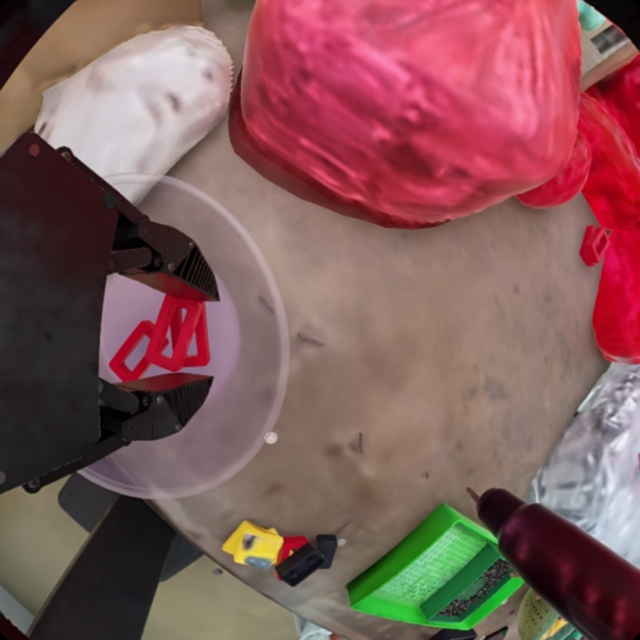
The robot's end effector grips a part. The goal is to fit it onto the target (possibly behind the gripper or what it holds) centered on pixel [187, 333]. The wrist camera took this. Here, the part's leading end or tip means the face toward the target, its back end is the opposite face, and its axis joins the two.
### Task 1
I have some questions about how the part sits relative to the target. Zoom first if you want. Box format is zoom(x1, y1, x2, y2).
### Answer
zoom(90, 230, 250, 390)
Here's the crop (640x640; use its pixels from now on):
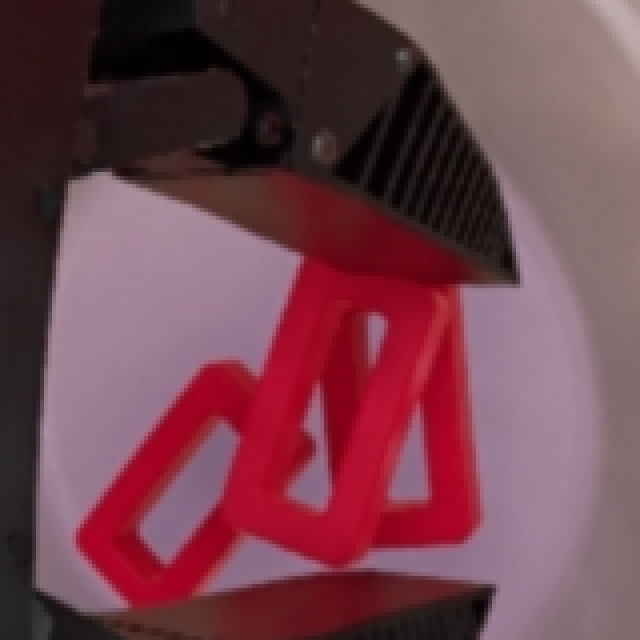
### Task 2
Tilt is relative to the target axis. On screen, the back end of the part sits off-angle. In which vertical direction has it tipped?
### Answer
Up
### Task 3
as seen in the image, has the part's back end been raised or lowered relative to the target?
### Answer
it's been raised.
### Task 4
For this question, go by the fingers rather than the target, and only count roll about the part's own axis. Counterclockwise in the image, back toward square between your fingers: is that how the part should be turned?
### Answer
Yes
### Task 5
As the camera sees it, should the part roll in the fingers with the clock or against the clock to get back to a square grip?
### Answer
against the clock
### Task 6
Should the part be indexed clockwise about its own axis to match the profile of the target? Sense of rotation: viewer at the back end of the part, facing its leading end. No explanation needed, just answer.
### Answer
no
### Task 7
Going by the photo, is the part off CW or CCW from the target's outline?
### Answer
It's off 24° CW.
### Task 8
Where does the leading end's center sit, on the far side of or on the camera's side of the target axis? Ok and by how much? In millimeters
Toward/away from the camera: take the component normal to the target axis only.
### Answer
6.3 mm to the far side
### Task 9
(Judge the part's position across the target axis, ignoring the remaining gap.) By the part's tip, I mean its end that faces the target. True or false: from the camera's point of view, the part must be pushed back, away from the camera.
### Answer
False
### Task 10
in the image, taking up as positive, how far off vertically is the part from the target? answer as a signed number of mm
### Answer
+2.8 mm
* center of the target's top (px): (388, 412)
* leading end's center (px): (342, 410)
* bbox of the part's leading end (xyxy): [237, 253, 456, 570]
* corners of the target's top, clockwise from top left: (308, 276), (446, 263), (473, 546), (336, 554)
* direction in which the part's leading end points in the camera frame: [-0.17, 0.08, 0.98]
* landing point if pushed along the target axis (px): (349, 408)
